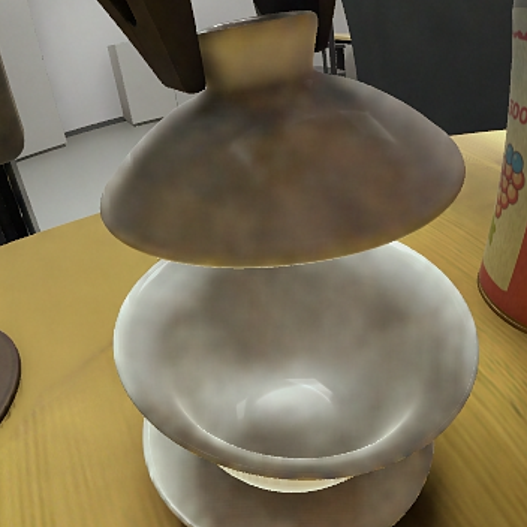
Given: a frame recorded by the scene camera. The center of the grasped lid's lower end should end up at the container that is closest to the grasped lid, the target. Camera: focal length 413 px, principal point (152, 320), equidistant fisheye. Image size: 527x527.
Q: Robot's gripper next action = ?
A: Swing the grasped lid's top 6° right and 4° away from the camera, pivoting on its leading end. Shift the grasped lid 3.8 mm right and 6.2 mm toward the camera. Then slide it straight in.

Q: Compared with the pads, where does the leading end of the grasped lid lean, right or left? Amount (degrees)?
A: Left, 3°
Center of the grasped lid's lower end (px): (277, 159)
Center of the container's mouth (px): (297, 306)
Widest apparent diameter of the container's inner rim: 342 px
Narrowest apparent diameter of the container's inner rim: 239 px
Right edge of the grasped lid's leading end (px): (452, 148)
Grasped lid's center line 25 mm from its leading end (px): (250, 39)
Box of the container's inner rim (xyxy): [126, 224, 466, 464]
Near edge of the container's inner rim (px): (290, 465)
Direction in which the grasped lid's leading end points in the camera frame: [0.31, 0.71, 0.63]
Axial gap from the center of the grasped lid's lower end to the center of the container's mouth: 33.3 mm
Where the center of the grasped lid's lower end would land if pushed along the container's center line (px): (281, 290)
